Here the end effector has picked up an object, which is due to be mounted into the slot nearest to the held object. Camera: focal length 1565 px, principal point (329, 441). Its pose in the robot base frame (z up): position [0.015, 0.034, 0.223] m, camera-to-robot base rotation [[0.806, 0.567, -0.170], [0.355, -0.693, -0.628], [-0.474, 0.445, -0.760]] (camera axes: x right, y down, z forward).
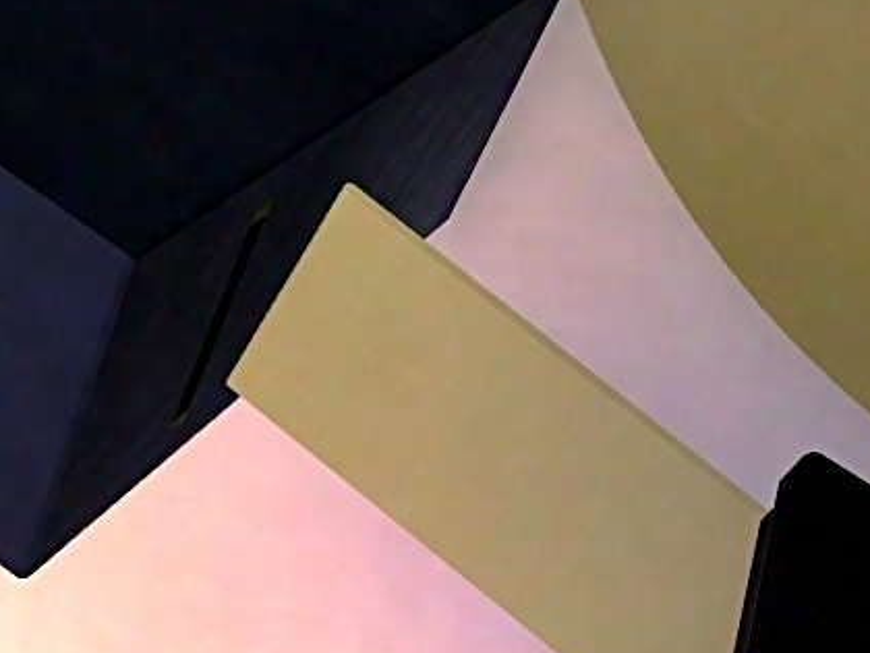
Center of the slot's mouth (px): (217, 323)
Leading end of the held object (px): (284, 287)
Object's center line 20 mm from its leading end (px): (454, 423)
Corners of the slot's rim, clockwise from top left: (250, 225), (266, 213), (188, 409), (172, 422)
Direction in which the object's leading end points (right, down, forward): [-0.77, -0.63, 0.11]
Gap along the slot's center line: 5 mm
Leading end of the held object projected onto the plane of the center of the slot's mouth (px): (238, 255)
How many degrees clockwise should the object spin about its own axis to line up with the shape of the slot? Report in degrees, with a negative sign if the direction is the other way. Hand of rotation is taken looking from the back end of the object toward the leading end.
-5.5
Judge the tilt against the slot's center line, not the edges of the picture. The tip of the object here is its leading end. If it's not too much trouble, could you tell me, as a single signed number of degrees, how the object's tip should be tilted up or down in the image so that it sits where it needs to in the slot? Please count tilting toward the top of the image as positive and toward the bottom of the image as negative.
-4.0°
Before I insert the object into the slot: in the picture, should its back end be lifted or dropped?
Lifted
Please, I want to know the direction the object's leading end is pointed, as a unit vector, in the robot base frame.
[-1.00, 0.09, 0.01]
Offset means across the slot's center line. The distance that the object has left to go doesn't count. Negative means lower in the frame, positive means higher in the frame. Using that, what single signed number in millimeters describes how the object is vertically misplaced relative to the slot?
+6 mm
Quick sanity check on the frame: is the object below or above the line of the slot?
Above
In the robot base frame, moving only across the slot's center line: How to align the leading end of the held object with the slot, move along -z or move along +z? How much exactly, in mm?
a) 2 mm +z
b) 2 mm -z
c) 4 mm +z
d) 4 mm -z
b
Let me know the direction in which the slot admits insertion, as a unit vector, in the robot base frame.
[-1.00, 0.00, 0.00]
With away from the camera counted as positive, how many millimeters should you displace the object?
7 mm
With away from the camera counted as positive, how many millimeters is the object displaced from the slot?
-7 mm
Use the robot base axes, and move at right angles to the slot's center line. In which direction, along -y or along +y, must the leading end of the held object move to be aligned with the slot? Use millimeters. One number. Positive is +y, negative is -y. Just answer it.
-9
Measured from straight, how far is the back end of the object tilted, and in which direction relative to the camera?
3.4°, away from the camera
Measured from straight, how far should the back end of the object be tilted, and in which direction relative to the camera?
3.4°, toward the camera
